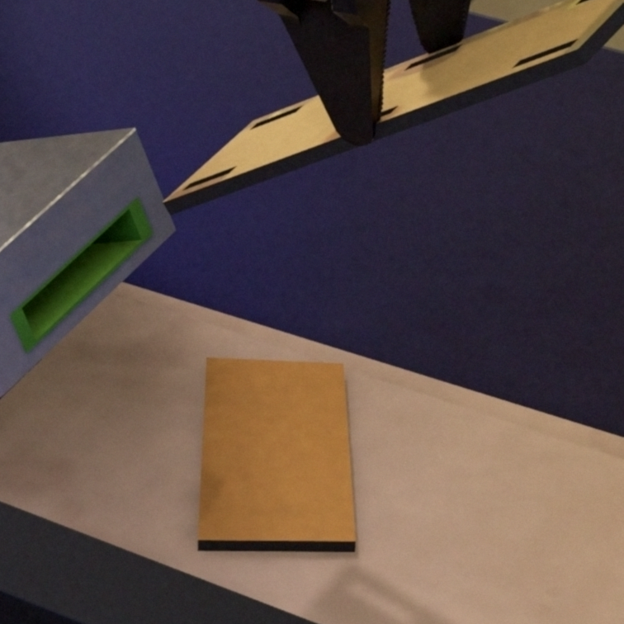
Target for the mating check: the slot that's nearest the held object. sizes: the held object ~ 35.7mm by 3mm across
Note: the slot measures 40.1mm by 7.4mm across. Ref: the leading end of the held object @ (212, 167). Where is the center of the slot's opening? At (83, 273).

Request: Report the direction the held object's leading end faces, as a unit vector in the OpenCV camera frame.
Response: [-0.70, 0.22, 0.68]
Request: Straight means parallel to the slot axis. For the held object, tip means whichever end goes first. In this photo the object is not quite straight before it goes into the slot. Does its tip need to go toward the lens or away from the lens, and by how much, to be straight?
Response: Toward the lens, 5°
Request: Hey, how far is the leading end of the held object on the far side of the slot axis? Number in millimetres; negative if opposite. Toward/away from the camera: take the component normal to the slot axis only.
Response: 13.9
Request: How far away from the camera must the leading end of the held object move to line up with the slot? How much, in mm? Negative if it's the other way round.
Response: -13.9
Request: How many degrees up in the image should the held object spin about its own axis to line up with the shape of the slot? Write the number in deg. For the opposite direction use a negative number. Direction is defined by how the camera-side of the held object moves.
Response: -1
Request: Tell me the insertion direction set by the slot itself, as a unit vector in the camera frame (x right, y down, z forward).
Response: [-0.79, 0.04, 0.61]
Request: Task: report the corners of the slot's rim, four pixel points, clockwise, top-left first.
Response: (21, 308), (129, 208), (141, 240), (35, 340)
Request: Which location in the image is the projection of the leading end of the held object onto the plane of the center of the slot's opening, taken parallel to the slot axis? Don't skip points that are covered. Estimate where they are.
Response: (118, 176)
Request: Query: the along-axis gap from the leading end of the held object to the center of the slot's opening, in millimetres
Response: 24.2 mm
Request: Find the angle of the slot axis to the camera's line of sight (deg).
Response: 50 degrees
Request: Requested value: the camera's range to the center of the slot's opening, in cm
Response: 57.1 cm
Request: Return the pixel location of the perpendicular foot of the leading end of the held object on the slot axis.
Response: (177, 266)
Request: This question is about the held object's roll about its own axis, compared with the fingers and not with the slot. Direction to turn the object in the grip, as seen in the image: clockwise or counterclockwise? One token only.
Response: counterclockwise
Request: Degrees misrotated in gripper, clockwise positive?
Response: +2°
